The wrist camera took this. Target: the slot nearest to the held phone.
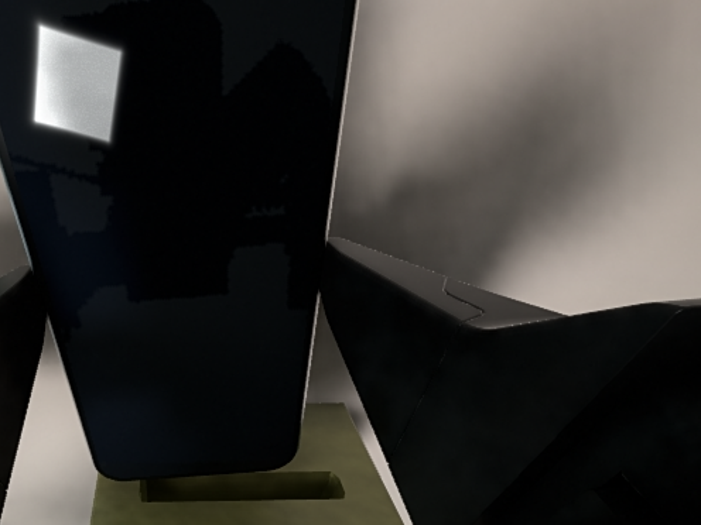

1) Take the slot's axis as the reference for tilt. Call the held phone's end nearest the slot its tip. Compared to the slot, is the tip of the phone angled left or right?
Right.
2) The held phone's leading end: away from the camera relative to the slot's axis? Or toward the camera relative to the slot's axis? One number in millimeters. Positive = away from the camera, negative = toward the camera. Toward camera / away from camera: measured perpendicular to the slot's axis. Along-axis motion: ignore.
-3.8
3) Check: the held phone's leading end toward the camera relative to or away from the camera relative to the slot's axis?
Toward
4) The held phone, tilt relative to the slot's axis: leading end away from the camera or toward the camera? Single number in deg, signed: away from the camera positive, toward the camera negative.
-3
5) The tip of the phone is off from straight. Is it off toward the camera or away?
toward
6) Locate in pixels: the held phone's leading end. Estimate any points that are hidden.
[196, 471]
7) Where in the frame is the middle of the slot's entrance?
[241, 486]
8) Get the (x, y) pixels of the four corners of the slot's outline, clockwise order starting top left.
[140, 473], [336, 471], [347, 499], [138, 502]
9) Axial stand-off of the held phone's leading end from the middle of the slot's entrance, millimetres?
9.8 mm
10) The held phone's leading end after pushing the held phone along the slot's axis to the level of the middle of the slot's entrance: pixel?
[195, 487]
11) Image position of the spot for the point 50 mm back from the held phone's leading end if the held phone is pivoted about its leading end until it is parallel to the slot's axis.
[202, 366]
